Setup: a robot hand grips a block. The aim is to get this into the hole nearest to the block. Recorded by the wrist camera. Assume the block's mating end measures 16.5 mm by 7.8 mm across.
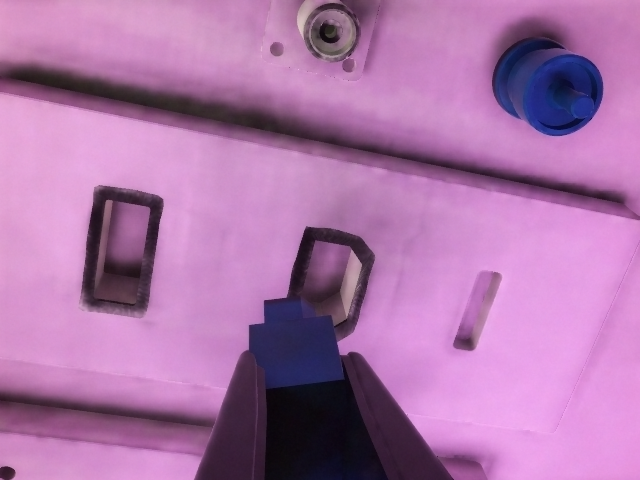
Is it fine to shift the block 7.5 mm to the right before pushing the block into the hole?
No. Turn the block 18 degrees clockwise, as seen from its rear end. Then make that move, and guide it straight in.
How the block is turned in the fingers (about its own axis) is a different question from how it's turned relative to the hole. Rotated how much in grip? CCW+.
+9°
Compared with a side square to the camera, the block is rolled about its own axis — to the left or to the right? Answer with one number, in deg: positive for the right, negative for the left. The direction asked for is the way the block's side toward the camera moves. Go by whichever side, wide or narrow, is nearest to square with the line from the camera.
-1
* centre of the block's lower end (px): [293, 342]
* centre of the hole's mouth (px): [329, 289]
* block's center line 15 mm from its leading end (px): [299, 398]
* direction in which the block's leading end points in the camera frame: [-0.09, -0.41, 0.91]
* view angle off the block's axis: 32 degrees
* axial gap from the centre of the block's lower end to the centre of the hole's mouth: 15.6 mm
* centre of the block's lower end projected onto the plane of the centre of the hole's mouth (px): [288, 295]
